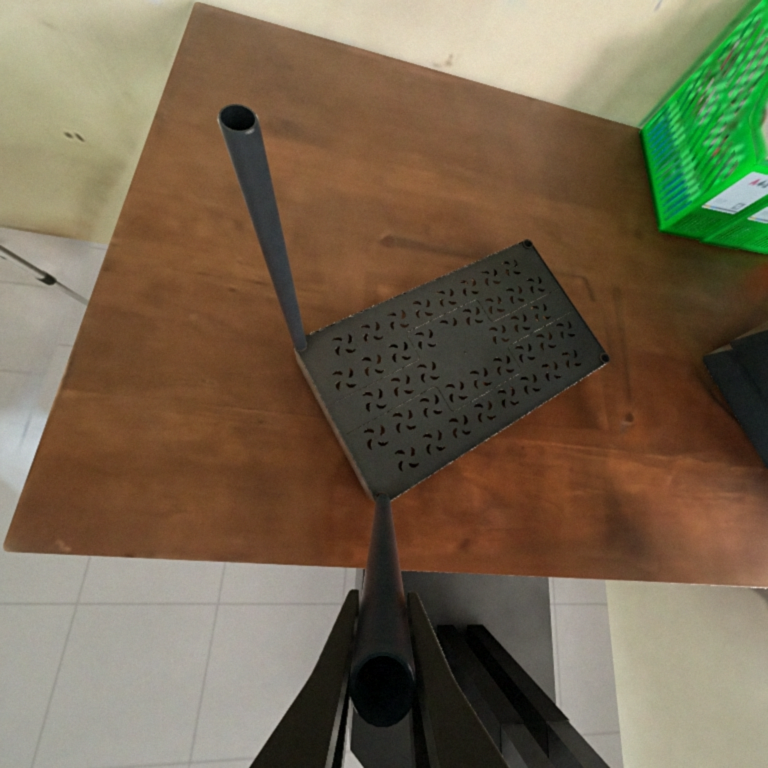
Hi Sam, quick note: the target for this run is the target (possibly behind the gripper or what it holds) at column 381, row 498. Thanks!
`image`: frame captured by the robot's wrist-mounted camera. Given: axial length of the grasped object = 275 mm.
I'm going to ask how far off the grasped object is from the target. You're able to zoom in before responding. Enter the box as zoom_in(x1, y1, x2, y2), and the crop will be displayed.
zoom_in(330, 440, 430, 540)
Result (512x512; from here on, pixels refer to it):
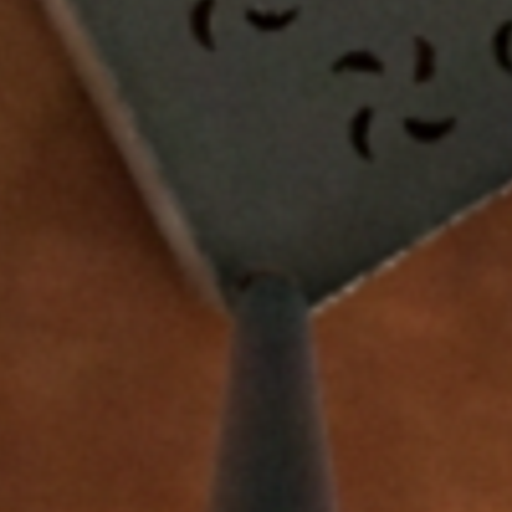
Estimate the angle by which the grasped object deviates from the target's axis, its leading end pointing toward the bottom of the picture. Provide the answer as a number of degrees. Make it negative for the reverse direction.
-1.4
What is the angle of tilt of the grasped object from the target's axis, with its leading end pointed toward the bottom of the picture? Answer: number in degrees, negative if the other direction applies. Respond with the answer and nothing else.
-1.4
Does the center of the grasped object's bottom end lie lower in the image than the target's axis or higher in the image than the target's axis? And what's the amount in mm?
0.7 mm lower
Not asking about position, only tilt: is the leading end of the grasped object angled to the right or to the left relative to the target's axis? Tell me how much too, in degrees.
9.5° right
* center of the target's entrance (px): (264, 299)
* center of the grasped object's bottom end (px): (271, 305)
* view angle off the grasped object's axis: 8.6°
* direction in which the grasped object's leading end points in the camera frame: [0.00, 0.21, 0.98]
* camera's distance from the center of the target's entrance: 36.6 cm
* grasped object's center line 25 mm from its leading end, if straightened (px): (292, 321)
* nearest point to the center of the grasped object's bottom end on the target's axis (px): (267, 301)
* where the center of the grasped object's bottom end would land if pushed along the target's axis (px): (269, 303)
